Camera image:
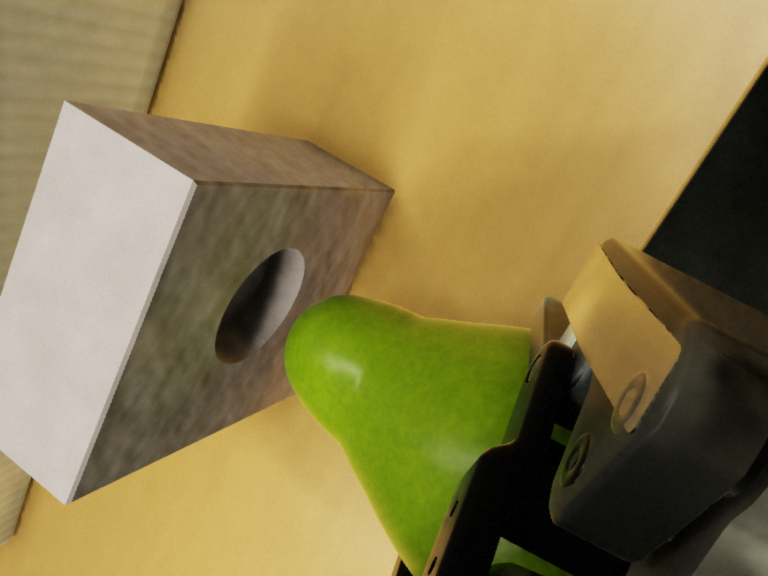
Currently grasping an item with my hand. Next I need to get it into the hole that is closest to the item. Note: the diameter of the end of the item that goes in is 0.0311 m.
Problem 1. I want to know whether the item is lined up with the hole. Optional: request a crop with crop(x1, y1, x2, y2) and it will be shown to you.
crop(130, 126, 580, 576)
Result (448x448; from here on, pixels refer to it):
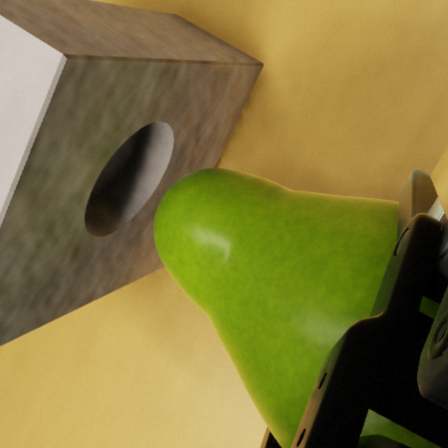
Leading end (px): (169, 198)
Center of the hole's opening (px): (131, 180)
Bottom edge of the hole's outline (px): (93, 236)
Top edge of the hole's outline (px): (169, 124)
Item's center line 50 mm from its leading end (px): (332, 307)
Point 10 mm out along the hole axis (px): (160, 199)
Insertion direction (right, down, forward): [-0.82, -0.50, 0.29]
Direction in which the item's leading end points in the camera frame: [-0.81, -0.51, 0.30]

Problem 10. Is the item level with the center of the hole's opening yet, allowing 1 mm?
No
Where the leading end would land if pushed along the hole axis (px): (132, 173)
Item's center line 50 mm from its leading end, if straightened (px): (333, 306)

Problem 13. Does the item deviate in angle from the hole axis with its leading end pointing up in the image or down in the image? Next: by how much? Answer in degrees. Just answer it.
Up, 0.5°

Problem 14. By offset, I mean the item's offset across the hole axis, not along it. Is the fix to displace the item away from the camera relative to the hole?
Yes

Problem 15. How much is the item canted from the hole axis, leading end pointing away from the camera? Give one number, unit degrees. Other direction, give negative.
0.9
